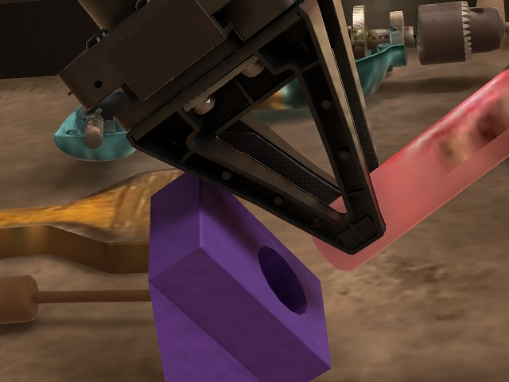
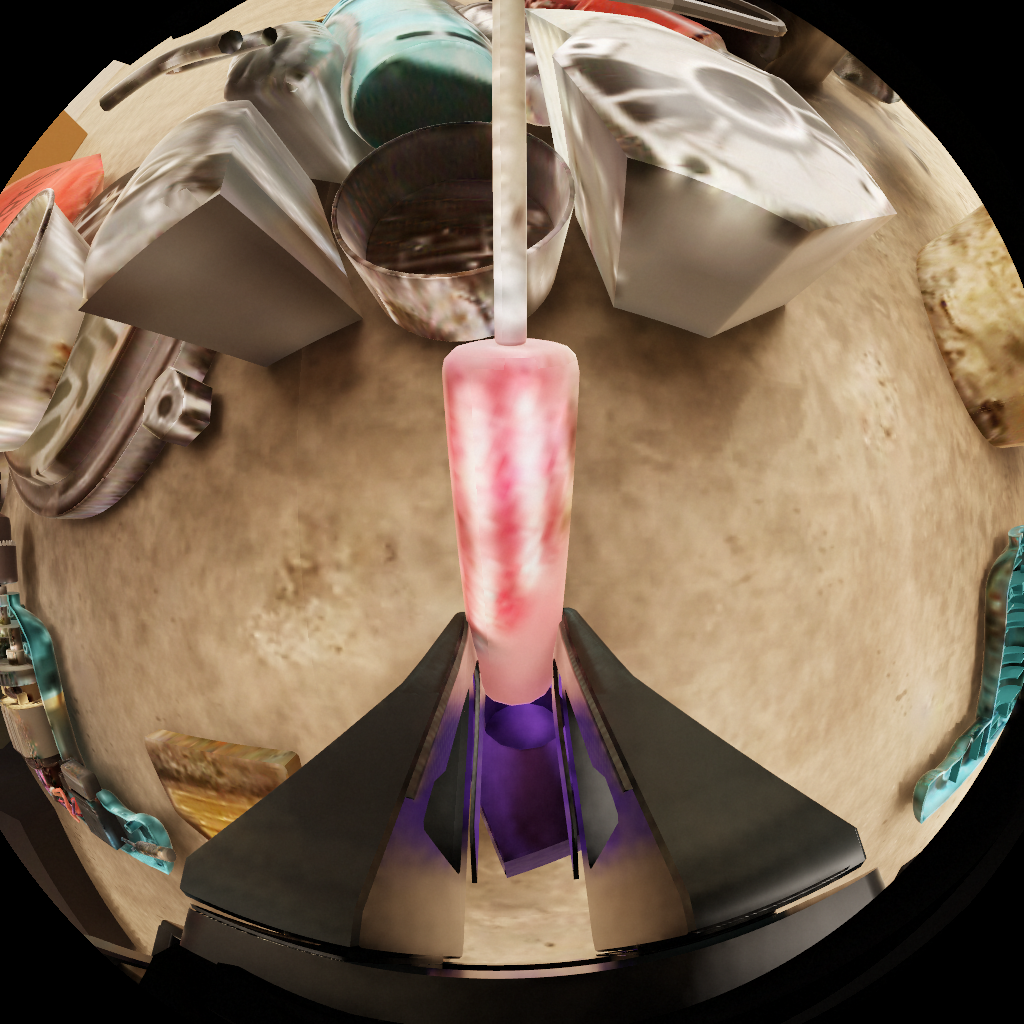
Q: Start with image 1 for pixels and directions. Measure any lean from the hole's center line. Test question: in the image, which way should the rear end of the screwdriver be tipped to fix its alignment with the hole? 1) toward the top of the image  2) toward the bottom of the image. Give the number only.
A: 2

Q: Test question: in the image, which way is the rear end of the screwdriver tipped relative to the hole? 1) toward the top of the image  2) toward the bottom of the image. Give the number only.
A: 1

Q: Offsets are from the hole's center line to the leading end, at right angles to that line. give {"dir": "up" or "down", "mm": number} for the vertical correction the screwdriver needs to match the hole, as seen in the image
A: {"dir": "down", "mm": 0.7}

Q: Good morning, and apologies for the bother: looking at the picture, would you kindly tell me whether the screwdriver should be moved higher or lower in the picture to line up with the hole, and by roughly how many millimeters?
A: Lower, by 0.7 mm

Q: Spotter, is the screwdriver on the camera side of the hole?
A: No

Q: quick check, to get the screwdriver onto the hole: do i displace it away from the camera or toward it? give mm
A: toward the camera, 2.2 mm

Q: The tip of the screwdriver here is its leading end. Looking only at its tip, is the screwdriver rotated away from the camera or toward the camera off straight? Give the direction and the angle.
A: Away from the camera, 2°

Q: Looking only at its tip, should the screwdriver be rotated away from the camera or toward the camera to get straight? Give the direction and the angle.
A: Toward the camera, 2°

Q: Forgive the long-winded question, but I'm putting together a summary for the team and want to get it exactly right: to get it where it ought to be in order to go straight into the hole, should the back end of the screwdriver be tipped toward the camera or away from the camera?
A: Away
